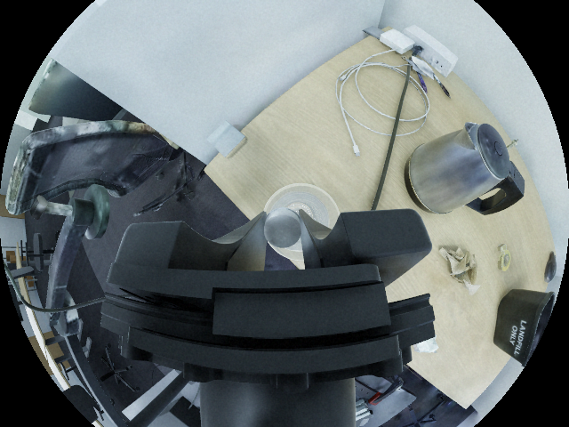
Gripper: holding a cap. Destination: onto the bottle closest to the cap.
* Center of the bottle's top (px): [297, 217]
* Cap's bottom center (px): [282, 225]
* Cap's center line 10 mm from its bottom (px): [282, 230]
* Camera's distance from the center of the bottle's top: 15.6 cm
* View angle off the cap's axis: 24°
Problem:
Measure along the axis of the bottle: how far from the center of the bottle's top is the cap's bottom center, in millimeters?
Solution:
Hard to tell when looking along the axis: roughly 1 to 18 mm. A look from the side would help.
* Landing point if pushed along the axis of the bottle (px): [284, 225]
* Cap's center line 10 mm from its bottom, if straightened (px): [281, 224]
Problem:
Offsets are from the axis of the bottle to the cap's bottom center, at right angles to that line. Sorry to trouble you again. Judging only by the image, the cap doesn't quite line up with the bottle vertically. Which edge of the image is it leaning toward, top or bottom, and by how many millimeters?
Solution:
Bottom, 6.2 mm
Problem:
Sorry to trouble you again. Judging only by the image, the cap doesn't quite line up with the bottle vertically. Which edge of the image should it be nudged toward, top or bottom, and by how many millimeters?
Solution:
Top, 6.2 mm
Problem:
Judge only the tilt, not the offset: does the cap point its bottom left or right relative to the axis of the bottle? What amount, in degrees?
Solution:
Left, 5°
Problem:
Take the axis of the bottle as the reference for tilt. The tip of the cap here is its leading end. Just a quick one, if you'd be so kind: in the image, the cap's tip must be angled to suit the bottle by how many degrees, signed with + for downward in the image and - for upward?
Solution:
+25°
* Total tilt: 26°
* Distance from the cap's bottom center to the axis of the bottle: 12.1 mm
